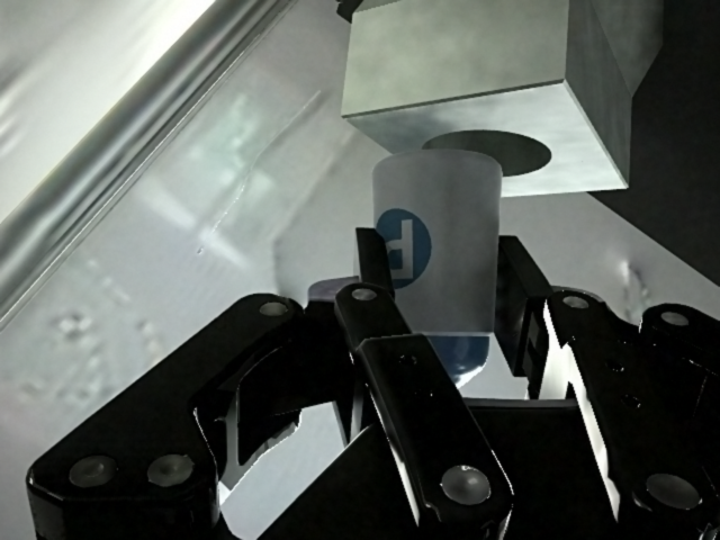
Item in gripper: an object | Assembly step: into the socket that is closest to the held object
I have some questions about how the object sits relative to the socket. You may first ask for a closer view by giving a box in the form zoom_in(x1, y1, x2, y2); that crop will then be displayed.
zoom_in(260, 70, 630, 440)
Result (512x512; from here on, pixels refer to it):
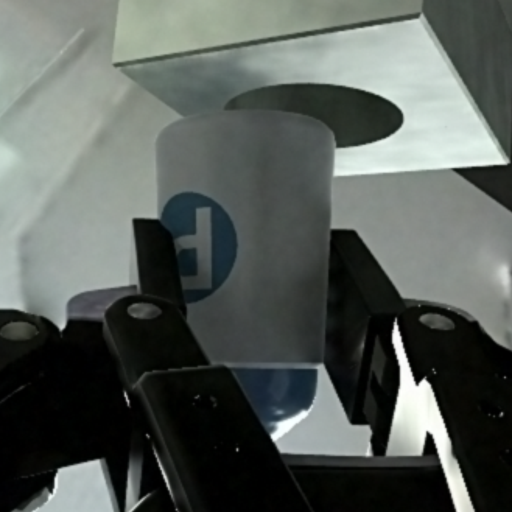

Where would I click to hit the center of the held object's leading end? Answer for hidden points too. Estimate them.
x=243, y=130

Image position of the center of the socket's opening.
x=311, y=119

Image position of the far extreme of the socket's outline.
x=305, y=148

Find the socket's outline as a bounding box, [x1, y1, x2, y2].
[222, 83, 403, 148]

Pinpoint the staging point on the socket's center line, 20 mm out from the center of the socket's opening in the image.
x=303, y=215

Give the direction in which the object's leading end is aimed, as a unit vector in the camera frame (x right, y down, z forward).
[0.01, -1.00, 0.09]

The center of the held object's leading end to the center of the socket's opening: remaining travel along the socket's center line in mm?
5.5 mm

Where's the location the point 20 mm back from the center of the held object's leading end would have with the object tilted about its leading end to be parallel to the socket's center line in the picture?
x=234, y=230

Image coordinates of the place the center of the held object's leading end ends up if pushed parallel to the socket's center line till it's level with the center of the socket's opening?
x=246, y=103

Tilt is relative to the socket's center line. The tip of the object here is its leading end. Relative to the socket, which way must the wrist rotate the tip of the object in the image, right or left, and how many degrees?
Right, 5 degrees

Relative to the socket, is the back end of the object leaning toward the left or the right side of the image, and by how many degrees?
Toward the right side, 5 degrees

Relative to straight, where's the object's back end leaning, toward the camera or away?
It's leaning away from the camera.

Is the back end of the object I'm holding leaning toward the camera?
No.

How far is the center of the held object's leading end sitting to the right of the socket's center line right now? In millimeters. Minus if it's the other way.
-13.0

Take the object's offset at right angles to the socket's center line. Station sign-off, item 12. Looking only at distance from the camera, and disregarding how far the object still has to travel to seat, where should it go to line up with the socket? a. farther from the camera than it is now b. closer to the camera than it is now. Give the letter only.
a
